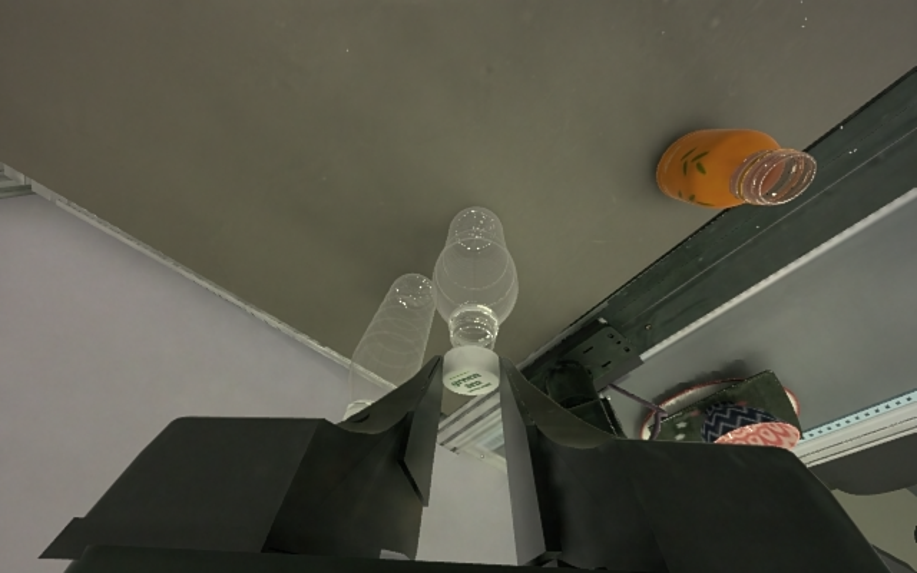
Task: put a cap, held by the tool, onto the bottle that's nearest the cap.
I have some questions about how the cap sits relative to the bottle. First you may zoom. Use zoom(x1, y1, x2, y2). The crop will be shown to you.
zoom(370, 280, 520, 430)
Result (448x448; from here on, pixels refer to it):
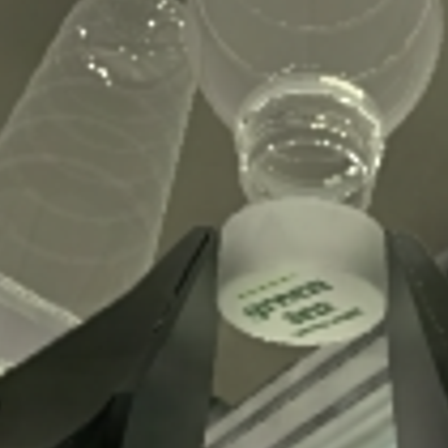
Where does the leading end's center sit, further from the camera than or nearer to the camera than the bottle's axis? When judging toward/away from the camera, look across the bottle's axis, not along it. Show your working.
Leading end at (302, 243), bottle at (307, 189)
Gap along the axis ≈ 12.3 mm
Pushed straight on, it lands at (303, 198)
Its miss has a component of 8.8 px further from the camera
Scale that way ≈ 3.94 px/mm
Offset = 8.8 / 3.94 = 2.2 mm
So: further
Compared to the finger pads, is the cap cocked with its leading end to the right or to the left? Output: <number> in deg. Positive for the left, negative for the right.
0
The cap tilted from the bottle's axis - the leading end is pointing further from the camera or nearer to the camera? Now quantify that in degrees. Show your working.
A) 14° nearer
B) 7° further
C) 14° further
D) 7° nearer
If it were straight, the cap would be seen about 45° from end-on
It's seen about 59° from end-on
Its tail end leans 59 - 45 = 14° further from the camera, so its leading end points nearer to the camera
So: A
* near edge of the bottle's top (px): (309, 137)
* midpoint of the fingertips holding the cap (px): (302, 222)
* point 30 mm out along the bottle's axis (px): (304, 313)
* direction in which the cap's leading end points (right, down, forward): [0.05, -0.69, 0.72]
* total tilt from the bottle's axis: 15°
